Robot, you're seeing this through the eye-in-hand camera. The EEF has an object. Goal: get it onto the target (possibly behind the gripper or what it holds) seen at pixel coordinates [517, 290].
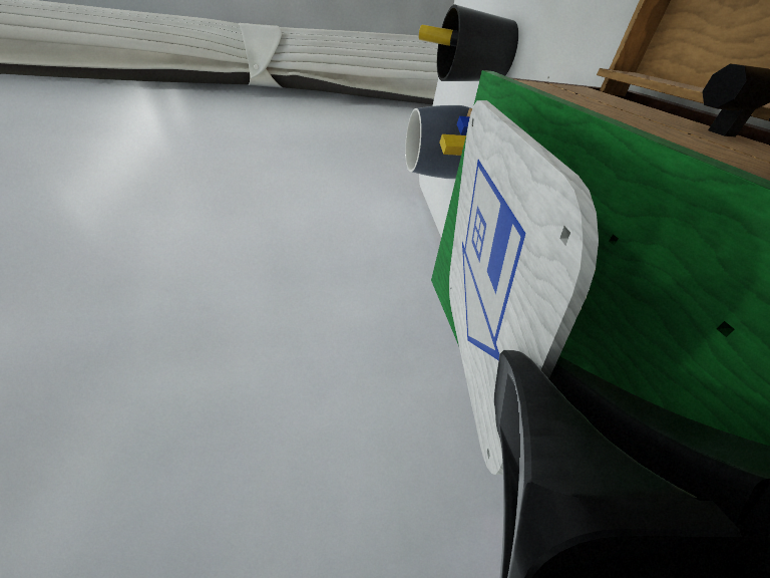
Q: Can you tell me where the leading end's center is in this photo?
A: (487, 275)
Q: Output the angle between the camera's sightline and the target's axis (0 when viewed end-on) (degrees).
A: 58
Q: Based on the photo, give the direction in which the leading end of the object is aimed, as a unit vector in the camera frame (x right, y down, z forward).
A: [1.00, -0.01, -0.02]
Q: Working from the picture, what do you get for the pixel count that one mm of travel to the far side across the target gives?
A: 1.1
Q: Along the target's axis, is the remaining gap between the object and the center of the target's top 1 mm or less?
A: No
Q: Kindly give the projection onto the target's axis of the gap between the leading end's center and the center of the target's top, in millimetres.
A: 27.3
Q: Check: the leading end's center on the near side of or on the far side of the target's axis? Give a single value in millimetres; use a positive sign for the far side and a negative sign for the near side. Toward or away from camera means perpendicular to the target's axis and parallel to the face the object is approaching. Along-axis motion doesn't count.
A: -19.1
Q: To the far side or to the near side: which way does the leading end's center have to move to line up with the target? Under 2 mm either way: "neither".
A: Far side
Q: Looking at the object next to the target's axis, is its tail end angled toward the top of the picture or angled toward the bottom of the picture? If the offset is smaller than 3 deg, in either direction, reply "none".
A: none
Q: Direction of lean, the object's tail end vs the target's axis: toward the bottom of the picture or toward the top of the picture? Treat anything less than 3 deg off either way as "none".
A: none
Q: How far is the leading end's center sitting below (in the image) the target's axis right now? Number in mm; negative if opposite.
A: -7.8
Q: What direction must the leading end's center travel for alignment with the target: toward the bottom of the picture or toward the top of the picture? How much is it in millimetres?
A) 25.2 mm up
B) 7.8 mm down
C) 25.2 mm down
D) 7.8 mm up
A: B
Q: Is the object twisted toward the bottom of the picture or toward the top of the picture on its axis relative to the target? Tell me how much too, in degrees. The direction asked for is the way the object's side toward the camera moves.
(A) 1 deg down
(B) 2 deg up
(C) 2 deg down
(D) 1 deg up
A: B
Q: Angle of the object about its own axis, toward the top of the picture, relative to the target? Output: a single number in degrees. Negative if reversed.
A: 2
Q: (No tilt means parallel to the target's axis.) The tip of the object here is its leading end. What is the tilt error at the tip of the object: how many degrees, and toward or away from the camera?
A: 12° toward the camera
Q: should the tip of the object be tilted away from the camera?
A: yes
